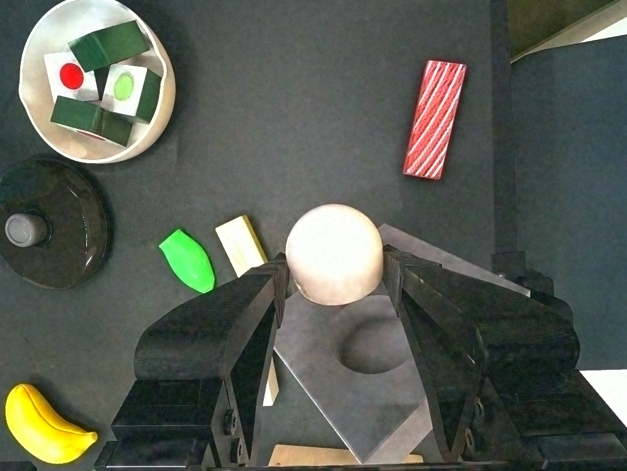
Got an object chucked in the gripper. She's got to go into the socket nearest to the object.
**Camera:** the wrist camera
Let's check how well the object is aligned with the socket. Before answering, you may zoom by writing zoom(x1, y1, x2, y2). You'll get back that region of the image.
zoom(240, 150, 490, 400)
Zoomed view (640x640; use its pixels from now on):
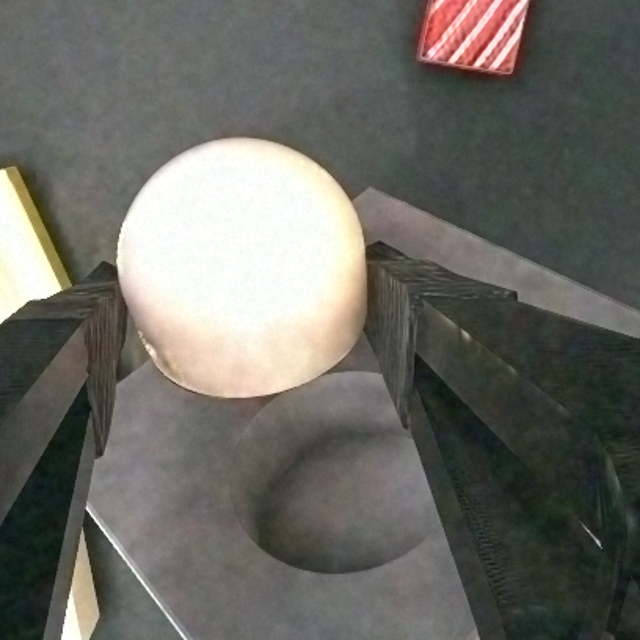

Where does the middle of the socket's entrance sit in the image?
[340, 462]

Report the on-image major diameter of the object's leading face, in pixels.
223 px

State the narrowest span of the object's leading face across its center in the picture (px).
147 px

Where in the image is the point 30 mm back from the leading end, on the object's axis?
[219, 167]

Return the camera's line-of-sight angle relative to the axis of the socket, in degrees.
37°

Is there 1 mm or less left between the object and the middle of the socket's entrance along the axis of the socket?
no

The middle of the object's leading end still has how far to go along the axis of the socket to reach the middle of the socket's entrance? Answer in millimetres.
29.4 mm

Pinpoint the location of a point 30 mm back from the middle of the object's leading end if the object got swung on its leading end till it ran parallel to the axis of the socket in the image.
[196, 180]

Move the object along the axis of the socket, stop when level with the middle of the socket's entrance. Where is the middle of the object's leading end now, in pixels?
[300, 428]

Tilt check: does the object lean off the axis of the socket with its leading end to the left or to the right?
left

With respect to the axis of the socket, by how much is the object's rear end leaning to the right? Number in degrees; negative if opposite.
+7

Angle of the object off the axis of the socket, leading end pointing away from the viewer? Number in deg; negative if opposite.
-2

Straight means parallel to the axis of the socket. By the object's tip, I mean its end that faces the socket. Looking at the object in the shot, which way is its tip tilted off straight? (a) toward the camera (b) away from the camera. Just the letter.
a

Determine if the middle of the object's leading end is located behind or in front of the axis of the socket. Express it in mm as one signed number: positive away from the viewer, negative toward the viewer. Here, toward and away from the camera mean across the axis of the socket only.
+10.1

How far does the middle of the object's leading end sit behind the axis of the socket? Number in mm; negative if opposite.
+10.1
